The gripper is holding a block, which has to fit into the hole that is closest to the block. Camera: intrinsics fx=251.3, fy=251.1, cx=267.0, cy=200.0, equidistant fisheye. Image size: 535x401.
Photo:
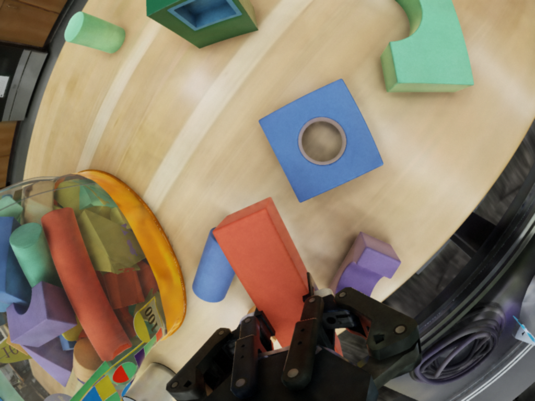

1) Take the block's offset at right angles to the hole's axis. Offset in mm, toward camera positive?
22 mm
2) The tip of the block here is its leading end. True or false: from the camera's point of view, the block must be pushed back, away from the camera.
True
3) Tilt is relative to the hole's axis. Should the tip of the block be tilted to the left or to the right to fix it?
The tip should be tilted to the right.
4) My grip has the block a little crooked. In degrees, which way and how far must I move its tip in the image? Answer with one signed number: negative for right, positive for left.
-15°
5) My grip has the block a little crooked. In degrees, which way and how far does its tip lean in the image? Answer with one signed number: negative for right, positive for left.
15°
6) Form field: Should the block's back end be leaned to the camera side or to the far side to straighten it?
The back end should be leaned 4° to the far side.
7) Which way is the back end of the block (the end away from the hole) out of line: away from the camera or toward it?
Toward it
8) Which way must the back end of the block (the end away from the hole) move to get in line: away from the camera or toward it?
Away from the camera
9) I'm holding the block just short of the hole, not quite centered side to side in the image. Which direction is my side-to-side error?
Rightward.
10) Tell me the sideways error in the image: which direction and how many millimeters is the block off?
Right, 2 mm
